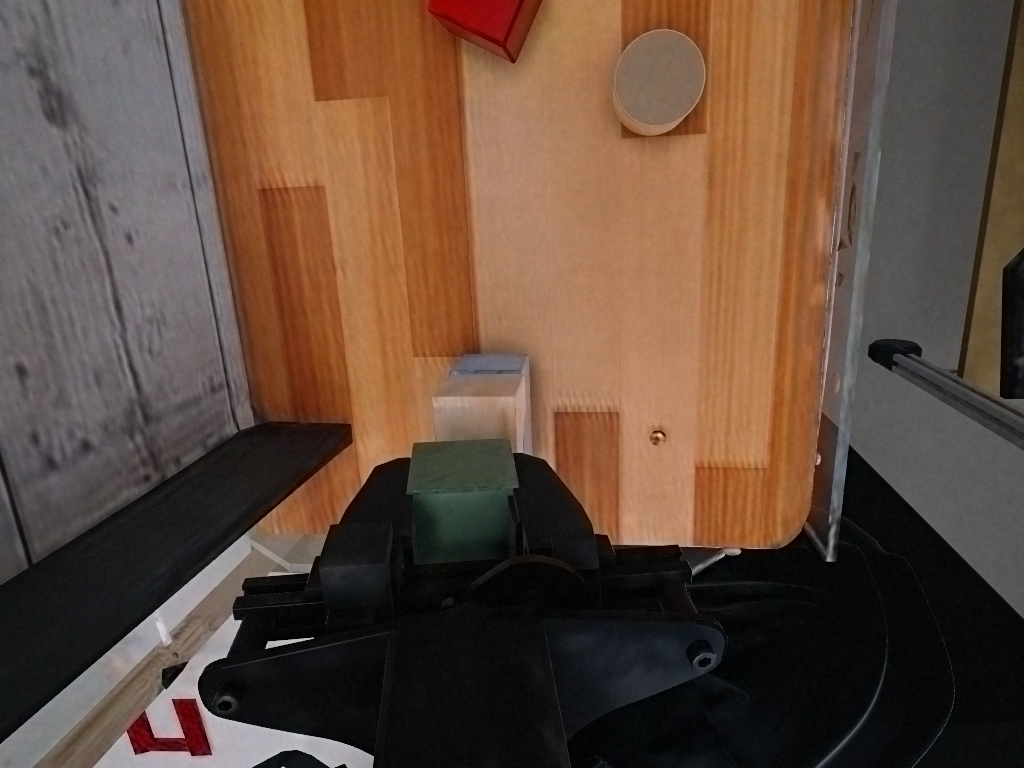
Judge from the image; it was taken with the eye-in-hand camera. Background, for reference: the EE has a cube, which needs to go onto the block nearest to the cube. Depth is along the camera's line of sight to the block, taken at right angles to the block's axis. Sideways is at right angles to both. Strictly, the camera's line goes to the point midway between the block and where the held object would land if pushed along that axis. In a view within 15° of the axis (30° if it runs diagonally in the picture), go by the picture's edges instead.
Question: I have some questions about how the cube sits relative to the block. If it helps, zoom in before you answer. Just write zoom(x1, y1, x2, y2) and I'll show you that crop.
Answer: zoom(370, 320, 600, 550)
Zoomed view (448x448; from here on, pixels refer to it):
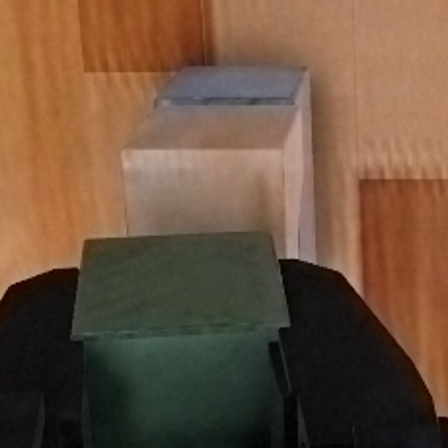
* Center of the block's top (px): (204, 233)
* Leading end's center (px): (182, 320)
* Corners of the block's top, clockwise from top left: (117, 149), (282, 148), (290, 316), (131, 313)
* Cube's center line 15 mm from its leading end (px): (183, 372)
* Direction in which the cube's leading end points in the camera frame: [-0.09, -0.35, 0.93]
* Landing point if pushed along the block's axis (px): (219, 244)
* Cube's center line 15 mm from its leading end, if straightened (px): (160, 365)
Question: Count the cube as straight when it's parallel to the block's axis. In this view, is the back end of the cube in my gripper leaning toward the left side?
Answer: No
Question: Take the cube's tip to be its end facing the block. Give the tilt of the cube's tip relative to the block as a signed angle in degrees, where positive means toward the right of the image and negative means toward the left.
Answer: -13°
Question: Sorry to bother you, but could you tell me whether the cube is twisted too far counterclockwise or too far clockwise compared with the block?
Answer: Clockwise
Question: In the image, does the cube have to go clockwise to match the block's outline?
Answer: No.
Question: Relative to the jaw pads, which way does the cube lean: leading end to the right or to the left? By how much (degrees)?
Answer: 0 degrees
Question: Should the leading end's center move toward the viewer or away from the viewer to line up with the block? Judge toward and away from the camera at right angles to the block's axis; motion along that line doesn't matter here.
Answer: Toward
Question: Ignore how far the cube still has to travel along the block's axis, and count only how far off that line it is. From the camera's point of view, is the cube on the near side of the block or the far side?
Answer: The far side.
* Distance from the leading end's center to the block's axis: 3.2 mm
